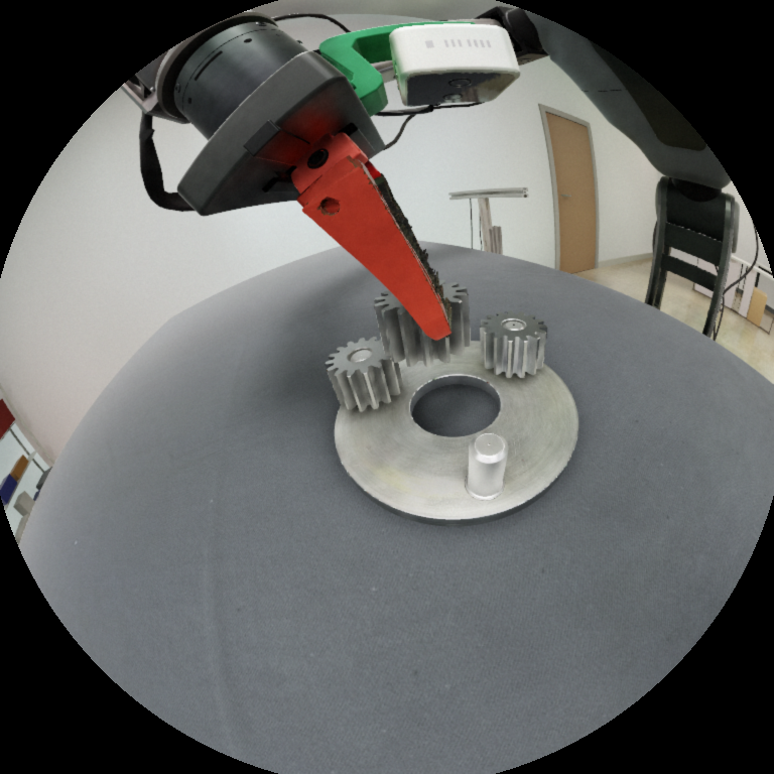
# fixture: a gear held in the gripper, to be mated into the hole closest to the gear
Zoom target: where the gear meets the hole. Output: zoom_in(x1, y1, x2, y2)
zoom_in(320, 290, 520, 490)
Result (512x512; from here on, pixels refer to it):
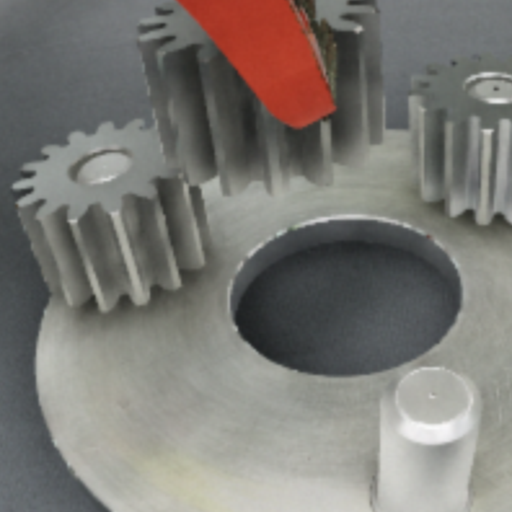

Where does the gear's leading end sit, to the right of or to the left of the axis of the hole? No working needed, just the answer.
left

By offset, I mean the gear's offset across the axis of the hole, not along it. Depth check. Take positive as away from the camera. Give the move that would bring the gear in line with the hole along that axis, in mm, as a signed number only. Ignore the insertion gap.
-3.3
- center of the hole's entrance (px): (345, 286)
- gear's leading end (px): (273, 135)
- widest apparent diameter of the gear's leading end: 221 px
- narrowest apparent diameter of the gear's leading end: 111 px
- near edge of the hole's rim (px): (356, 375)
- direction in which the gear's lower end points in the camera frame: [0.19, 0.78, 0.60]
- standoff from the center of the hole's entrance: 36.7 mm
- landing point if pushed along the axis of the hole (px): (293, 281)
